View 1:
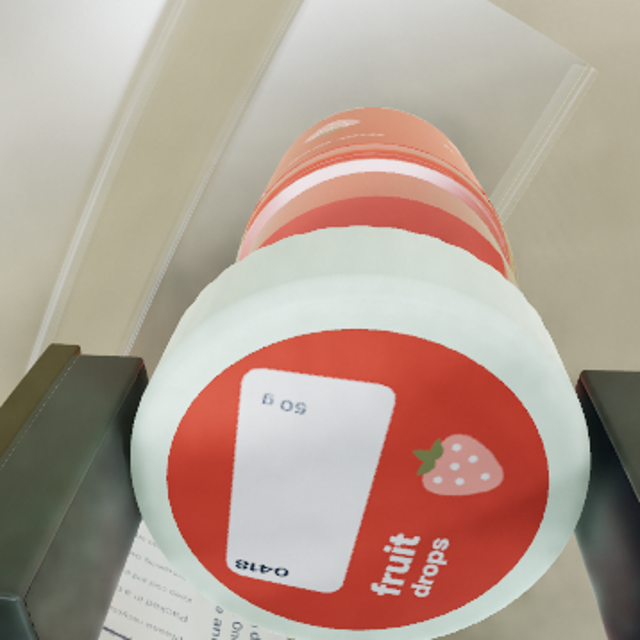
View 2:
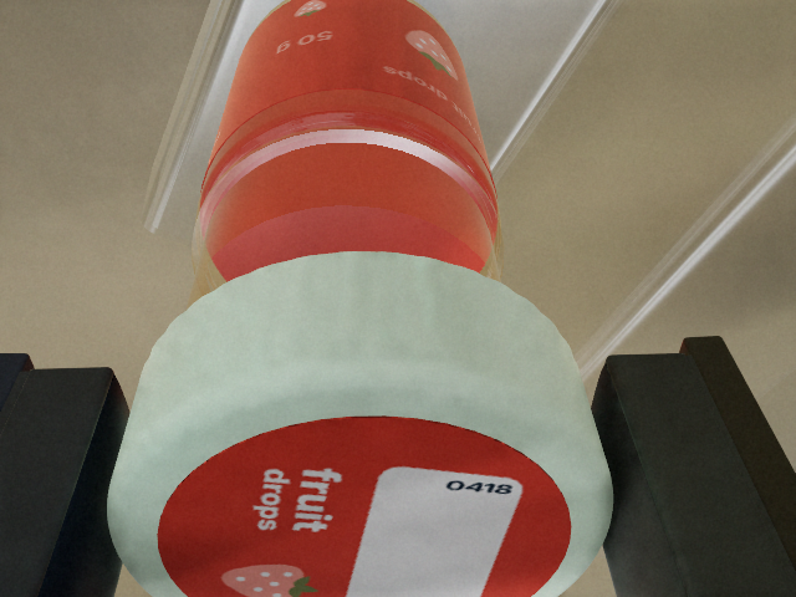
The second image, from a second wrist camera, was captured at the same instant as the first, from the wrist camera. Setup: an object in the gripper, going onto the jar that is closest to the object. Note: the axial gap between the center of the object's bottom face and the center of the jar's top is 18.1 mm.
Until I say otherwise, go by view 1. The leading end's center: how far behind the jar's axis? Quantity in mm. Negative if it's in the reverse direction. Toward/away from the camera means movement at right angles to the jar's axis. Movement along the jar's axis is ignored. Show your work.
View 1: leading end at (361, 421), jar at (376, 344)
View 2: leading end at (363, 423), jar at (348, 340)
Let g be the gap along the axis, d the offset away from view 1's camera, and s the offset to the right in view 1
s ≈ -2.5 mm
In view 1 it looks 10.2 mm out along the axis: 0.45 g + 0.9 d + 0.02 s = 10.2
In view 2 it looks 10.5 mm out along the axis: 0.69 g - 0.72 d + 0.09 s = 10.5
Solving: g = 18.0 mm, d = 2.4 mm
Answer: 2.4

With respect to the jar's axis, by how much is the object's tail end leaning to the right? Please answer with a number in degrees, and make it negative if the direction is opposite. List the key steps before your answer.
Leading end at (361, 421)
10 mm back along its center line: (360, 464)
If it were straight, that would be at (361, 464)
The difference has a component of 1.2 px to the left
At about 8.1 px/mm, that's 1.2 / 8.1 = 0.1 mm
Its tail end leans asin(0.1 / 10) = 1° that way, so its leading end points to the right
Answer: -1

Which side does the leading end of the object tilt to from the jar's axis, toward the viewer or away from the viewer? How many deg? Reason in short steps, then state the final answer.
If it were straight, the object would be seen about 32° from end-on
It's seen about 33° from end-on
Its tail end leans 33 - 32 = 1° away from the viewer, so its leading end points toward the viewer
Answer: 1° toward

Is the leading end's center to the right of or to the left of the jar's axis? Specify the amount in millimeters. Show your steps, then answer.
Leading end at (361, 421), jar at (376, 344)
Gap along the axis ≈ 18.1 mm
Pushed straight on, it lands at (360, 359)
Its miss has a component of 15.9 px to the left
Scale that way ≈ 6.42 px/mm
Offset = 15.9 / 6.42 = 2.5 mm
Answer: 2.5 mm left
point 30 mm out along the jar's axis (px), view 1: (381, 456)
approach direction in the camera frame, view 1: [0.00, -0.41, 0.91]
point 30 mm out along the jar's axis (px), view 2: (343, 518)
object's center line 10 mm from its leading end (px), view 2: (364, 489)
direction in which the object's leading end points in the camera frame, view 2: [-0.04, -0.64, 0.76]
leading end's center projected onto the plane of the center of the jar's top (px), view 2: (364, 327)

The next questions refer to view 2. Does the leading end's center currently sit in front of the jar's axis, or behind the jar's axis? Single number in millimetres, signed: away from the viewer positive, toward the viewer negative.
-2.7

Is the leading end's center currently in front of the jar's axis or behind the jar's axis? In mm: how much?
2.7 mm in front

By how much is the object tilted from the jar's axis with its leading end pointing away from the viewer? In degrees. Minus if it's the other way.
0

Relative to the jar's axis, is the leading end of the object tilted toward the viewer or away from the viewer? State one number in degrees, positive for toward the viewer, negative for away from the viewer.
0
